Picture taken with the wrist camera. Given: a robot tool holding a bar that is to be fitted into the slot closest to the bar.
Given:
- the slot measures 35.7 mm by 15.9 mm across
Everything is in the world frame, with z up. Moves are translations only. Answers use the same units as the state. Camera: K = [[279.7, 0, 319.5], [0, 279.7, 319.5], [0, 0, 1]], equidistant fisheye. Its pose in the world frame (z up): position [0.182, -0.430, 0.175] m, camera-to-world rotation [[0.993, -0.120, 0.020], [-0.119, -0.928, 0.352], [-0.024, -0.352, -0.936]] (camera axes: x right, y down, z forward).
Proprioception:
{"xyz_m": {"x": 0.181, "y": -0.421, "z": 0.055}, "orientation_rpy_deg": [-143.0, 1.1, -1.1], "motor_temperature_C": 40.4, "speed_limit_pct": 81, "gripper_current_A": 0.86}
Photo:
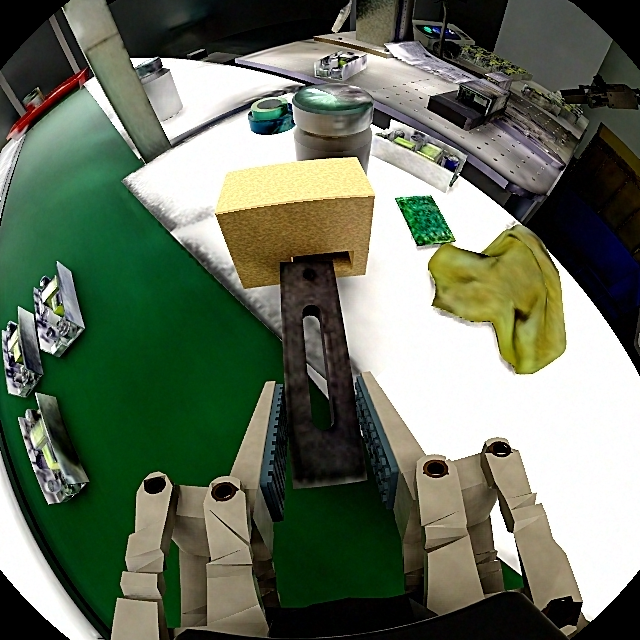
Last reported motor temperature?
40.4 C
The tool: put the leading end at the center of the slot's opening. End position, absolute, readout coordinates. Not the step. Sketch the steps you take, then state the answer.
Now at {"x": 0.181, "y": -0.421, "z": 0.055}
Move by {"x": 0.010, "y": 0.002, "z": 0.000}
x: 0.181 + 0.010 = 0.191
y: -0.421 + 0.002 = -0.419
z: 0.055 + 0.000 = 0.055
=> {"x": 0.191, "y": -0.419, "z": 0.055}
